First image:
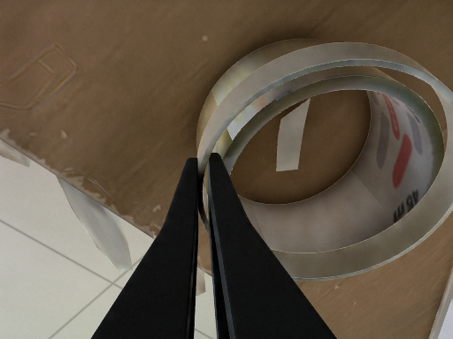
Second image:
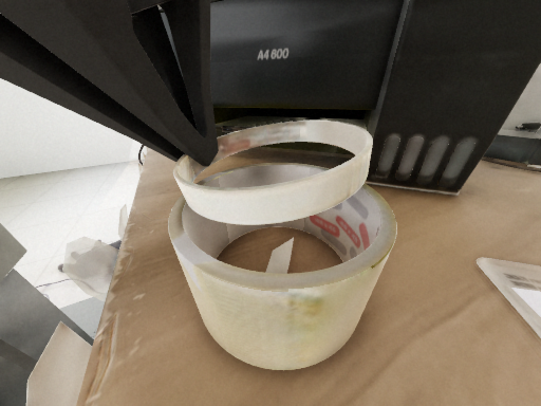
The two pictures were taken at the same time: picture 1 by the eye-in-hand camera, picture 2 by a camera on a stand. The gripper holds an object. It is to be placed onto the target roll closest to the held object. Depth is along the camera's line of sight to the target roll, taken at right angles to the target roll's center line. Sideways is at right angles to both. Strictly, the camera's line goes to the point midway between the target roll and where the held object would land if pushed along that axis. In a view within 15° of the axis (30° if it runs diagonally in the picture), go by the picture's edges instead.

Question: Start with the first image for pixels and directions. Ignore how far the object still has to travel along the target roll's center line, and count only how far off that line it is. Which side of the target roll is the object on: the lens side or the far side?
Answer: the lens side
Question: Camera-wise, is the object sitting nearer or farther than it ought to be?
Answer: nearer
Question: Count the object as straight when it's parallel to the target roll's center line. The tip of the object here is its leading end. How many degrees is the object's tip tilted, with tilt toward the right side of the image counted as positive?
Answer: 8°
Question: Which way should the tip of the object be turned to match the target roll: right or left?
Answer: Left
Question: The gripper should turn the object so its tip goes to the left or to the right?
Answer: So the tip goes to the left.
